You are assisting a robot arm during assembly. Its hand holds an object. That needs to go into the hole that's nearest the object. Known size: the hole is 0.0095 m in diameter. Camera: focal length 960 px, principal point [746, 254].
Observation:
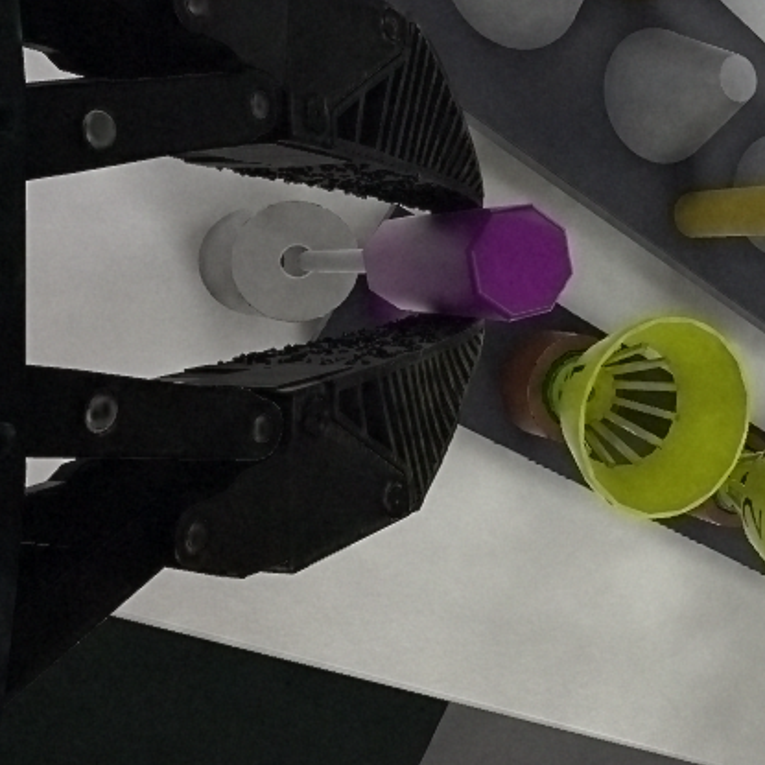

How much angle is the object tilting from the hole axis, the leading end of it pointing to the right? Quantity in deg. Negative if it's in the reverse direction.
1
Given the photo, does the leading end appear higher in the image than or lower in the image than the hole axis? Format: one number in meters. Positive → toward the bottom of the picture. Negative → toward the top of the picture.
0.000
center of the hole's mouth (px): [297, 261]
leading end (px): [307, 261]
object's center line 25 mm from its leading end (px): [332, 261]
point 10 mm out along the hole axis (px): [307, 261]
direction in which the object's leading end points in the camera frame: [-0.63, 0.00, 0.78]
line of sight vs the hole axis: 15°
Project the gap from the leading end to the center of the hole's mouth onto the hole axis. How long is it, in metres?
Unclear when looking along the axis: about 0.000 to 0.027 m. A side view would settle it.
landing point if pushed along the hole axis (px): [292, 261]
